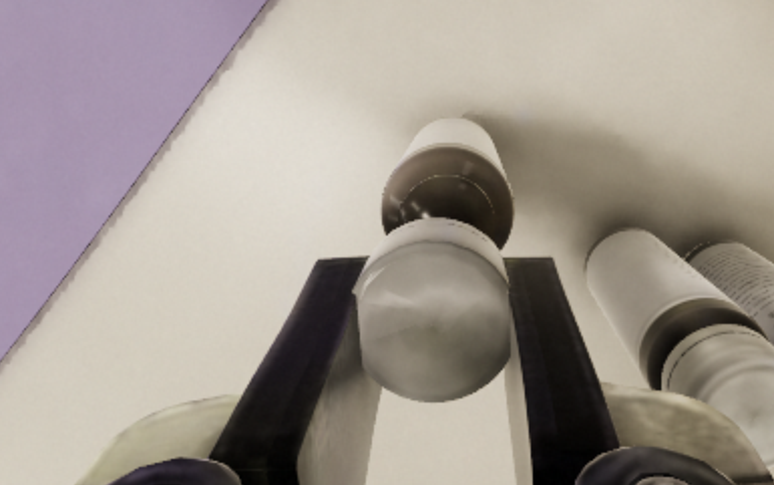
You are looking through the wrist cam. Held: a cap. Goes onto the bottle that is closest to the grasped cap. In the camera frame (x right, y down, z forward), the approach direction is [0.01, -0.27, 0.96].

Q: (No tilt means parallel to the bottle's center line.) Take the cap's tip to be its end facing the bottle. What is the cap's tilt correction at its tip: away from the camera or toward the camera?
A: The tip needs 3° toward the camera.
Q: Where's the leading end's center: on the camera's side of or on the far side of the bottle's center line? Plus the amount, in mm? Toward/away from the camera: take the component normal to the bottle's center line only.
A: 6 mm to the far side
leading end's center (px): (437, 290)
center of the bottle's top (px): (446, 228)
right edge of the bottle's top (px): (495, 234)
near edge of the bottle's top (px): (451, 179)
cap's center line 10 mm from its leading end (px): (433, 316)
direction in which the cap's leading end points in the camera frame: [0.01, -0.22, 0.98]
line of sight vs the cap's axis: 19°
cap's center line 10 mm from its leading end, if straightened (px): (433, 320)
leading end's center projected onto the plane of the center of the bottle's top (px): (440, 261)
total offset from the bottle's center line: 6 mm
